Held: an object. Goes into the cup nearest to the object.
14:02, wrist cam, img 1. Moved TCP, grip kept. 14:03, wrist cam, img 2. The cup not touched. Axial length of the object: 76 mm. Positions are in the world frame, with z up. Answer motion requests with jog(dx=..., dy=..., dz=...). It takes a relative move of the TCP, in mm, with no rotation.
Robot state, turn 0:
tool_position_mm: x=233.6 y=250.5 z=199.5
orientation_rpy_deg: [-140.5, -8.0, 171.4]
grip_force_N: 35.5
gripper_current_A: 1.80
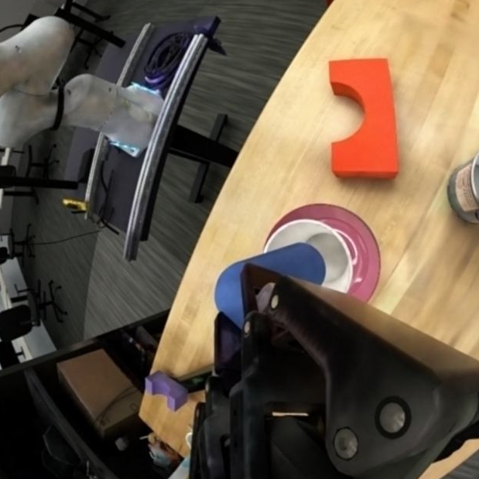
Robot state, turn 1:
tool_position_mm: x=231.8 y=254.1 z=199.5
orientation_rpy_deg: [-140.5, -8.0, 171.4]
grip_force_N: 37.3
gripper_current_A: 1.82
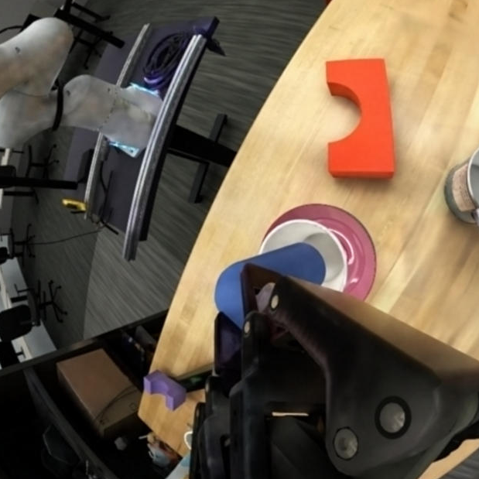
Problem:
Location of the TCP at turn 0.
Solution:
x=233.6 y=250.5 z=199.5
